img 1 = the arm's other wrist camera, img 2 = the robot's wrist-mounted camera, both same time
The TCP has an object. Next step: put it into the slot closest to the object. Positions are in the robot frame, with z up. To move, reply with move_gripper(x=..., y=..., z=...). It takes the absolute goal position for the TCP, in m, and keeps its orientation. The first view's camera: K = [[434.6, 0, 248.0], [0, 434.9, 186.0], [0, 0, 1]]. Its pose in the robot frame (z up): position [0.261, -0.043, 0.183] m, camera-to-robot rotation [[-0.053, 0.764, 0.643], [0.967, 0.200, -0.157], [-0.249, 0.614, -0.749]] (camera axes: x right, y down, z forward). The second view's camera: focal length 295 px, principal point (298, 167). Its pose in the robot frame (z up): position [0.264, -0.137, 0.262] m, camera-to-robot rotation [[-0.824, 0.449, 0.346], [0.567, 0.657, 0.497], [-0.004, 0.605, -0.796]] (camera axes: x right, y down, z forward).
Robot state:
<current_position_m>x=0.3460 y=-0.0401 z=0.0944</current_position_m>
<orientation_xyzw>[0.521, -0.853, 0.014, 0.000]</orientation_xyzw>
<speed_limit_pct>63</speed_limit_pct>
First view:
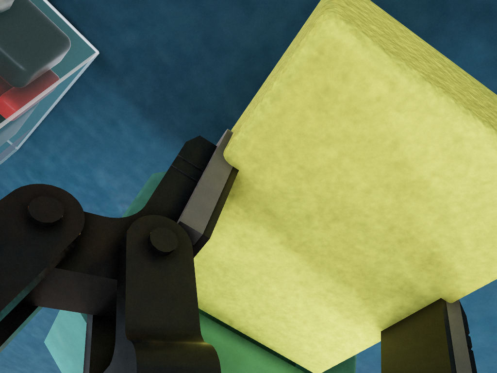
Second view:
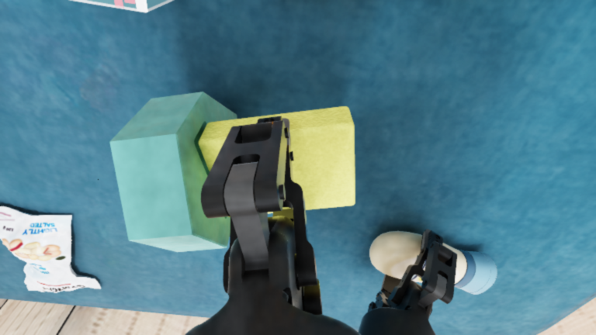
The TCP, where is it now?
x=0.3460 y=-0.0401 z=0.0944
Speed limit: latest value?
63%
